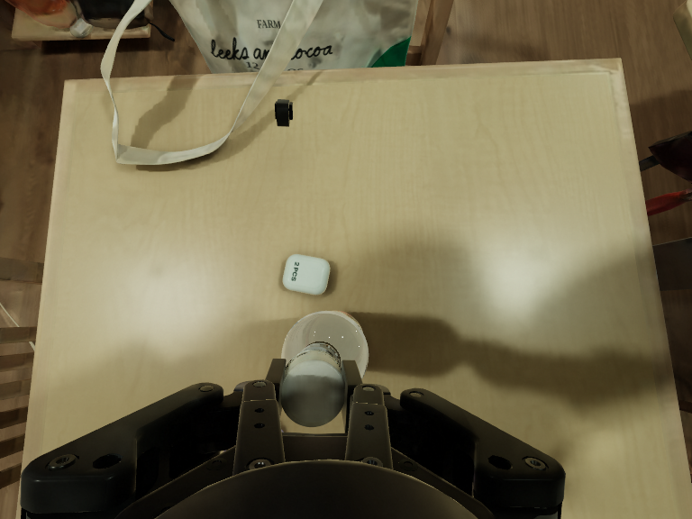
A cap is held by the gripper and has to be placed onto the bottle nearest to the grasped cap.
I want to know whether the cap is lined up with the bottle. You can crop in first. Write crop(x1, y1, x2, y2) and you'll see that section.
crop(270, 330, 370, 430)
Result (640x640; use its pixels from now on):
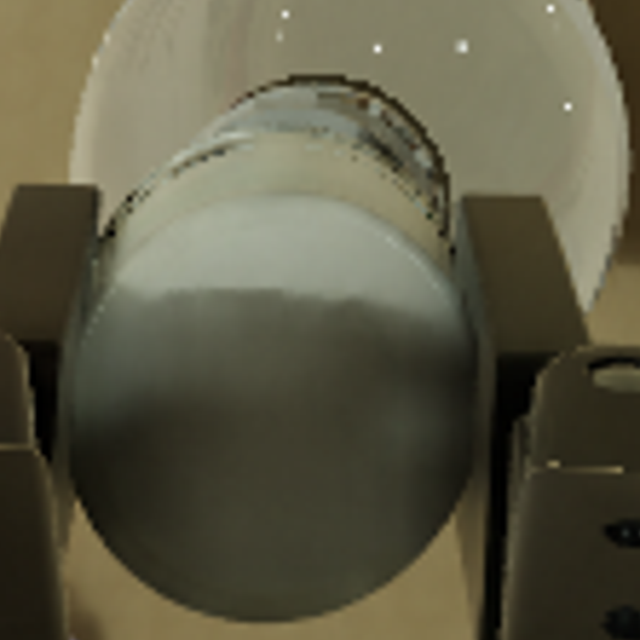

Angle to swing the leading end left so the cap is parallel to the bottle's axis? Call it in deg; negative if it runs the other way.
-7

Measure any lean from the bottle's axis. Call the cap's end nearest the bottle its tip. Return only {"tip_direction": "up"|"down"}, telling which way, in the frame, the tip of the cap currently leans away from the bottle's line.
{"tip_direction": "up"}

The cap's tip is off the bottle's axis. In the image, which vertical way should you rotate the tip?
Down

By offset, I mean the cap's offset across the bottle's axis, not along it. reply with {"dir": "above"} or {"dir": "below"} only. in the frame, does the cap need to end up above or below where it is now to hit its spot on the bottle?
{"dir": "above"}

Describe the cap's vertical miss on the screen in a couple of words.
Too far down
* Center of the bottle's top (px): (292, 249)
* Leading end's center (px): (274, 319)
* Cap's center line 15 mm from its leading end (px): (274, 374)
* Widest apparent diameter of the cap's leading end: 400 px
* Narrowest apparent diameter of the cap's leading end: 382 px
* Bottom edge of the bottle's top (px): (290, 396)
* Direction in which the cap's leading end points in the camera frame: [-0.10, 0.08, 0.99]

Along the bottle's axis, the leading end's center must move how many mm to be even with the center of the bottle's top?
Unclear from nearly end-on: probably 2 to 23 mm. A look from the side would settle it.
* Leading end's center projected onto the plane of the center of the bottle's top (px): (292, 287)
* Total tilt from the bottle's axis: 8°
